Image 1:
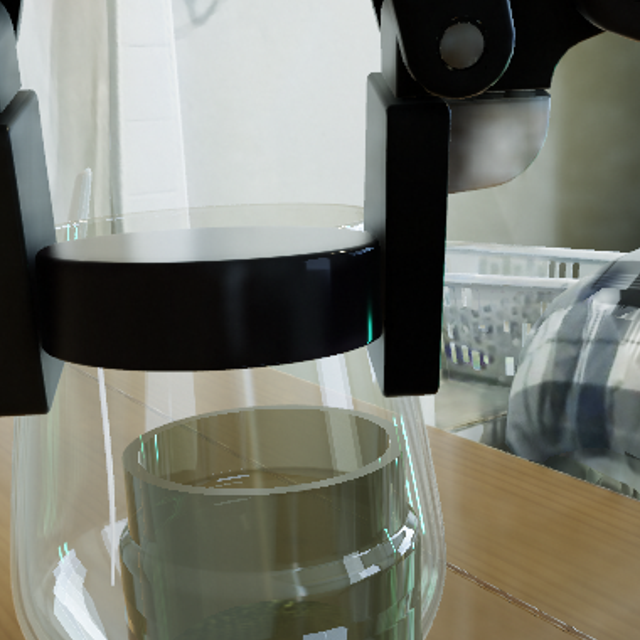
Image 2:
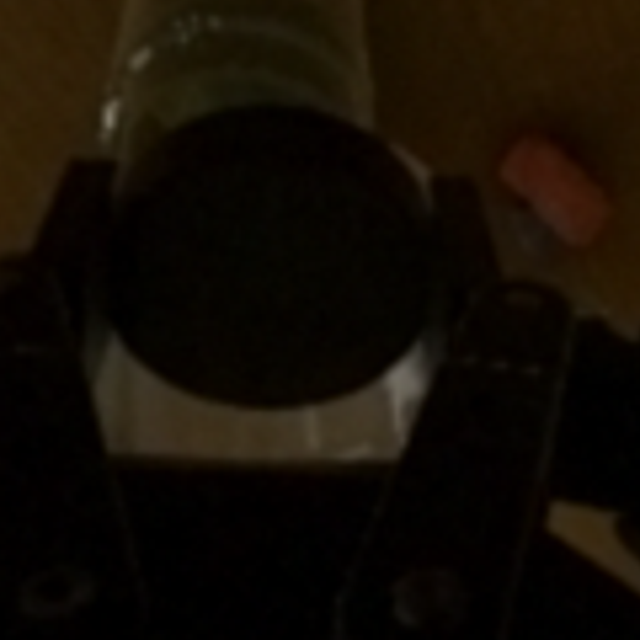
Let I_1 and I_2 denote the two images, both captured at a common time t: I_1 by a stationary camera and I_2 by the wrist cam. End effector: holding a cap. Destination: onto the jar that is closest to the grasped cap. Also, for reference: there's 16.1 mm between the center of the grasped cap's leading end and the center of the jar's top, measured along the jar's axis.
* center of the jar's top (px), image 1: (264, 444)
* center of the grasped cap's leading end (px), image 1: (214, 334)
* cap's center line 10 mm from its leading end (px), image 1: (210, 257)
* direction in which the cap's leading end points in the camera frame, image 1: [0.03, 0.97, 0.24]
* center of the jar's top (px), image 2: (235, 178)
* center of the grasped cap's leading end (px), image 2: (272, 236)
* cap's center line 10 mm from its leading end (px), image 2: (269, 284)
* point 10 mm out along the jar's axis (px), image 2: (233, 219)
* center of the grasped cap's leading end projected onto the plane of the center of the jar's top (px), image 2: (273, 168)
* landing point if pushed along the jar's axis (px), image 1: (223, 451)
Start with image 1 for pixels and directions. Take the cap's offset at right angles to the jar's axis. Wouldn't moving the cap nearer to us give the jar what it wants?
No
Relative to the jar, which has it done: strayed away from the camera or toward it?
toward
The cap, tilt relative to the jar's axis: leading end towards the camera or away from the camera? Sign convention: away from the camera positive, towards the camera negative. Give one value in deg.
-1
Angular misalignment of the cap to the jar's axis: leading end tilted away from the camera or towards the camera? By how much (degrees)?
towards, 1°
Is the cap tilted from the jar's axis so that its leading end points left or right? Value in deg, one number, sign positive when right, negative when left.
-1
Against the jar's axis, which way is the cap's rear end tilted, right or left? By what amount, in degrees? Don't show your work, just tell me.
right, 1°
